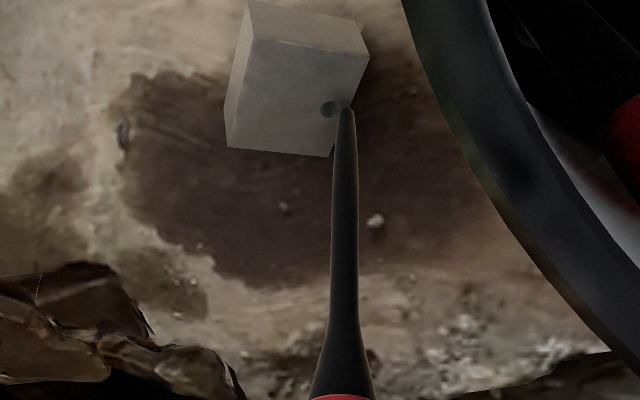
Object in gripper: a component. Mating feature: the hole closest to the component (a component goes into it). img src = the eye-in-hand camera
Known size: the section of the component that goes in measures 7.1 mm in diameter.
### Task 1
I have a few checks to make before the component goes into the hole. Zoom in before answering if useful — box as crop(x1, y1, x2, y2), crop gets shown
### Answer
crop(320, 80, 420, 180)
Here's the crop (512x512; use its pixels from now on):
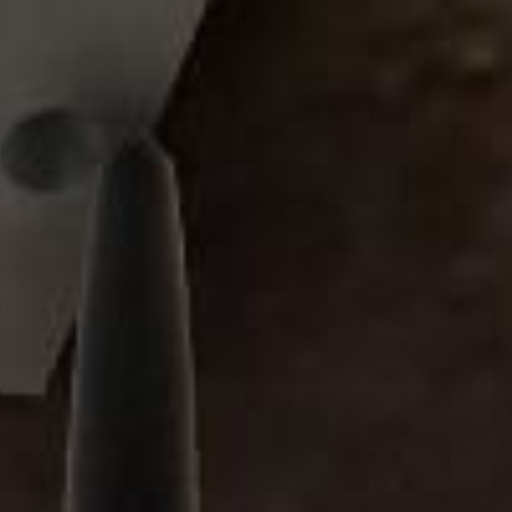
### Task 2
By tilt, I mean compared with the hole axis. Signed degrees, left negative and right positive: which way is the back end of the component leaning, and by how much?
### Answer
-10°
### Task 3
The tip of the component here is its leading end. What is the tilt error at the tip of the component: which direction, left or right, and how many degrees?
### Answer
Right, 10°
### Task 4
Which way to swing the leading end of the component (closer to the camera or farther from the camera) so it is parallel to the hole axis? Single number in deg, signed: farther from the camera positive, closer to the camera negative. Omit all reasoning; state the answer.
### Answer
-13
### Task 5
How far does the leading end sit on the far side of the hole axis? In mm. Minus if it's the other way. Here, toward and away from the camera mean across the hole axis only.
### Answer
2.0
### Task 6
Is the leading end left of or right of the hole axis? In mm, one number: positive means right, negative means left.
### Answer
5.8
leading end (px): [135, 152]
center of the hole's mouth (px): [51, 151]
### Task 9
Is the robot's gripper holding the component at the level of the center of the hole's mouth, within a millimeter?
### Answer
yes
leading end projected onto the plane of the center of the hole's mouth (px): [133, 145]
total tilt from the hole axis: 16°
